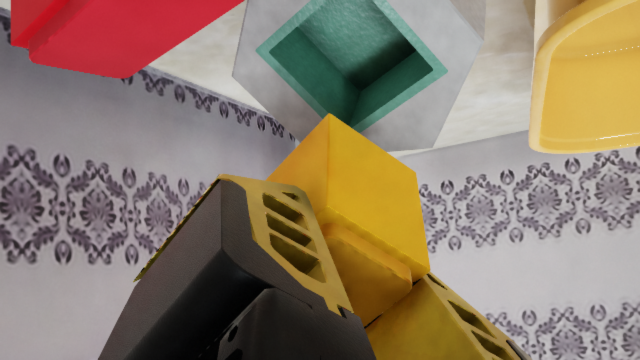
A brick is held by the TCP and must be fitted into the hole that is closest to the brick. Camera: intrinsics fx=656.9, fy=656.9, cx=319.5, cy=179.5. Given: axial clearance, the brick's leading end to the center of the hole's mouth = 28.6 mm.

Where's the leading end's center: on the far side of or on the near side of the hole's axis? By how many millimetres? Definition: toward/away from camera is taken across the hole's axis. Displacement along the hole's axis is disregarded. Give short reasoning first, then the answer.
Leading end at (337, 178), hole at (349, 60)
Gap along the axis ≈ 28.6 mm
Pushed straight in, it lands at (355, 125)
Its miss has a component of 59.1 px to the far side
Scale that way ≈ 2.79 px/mm
Offset = 59.1 / 2.79 = 21.2 mm
Answer: far side, 21.2 mm
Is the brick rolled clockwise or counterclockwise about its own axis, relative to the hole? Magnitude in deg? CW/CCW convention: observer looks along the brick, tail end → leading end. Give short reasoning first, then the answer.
Across its leading end, its midline runs from (293, 150) to (379, 205)
Matched to the hole, that would run from (297, 145) to (374, 209)
So it's rolled about 7° counterclockwise
Answer: counterclockwise, 7°
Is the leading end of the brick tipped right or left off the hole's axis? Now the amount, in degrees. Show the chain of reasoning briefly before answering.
Leading end at (337, 178)
30 mm back along its center line: (337, 252)
If it were straight, that would be at (314, 250)
The difference has a component of 22.5 px right
At about 4.0 px/mm, that's 22.5 / 4.0 = 5.6 mm
Its tail end leans asin(5.6 / 30) = 11° that way, so its leading end points left
Answer: left, 11°
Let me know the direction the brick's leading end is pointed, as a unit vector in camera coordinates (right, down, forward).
[0.02, -0.61, 0.79]
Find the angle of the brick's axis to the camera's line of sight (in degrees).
38°
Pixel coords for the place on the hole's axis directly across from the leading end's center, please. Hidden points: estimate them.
(329, 109)
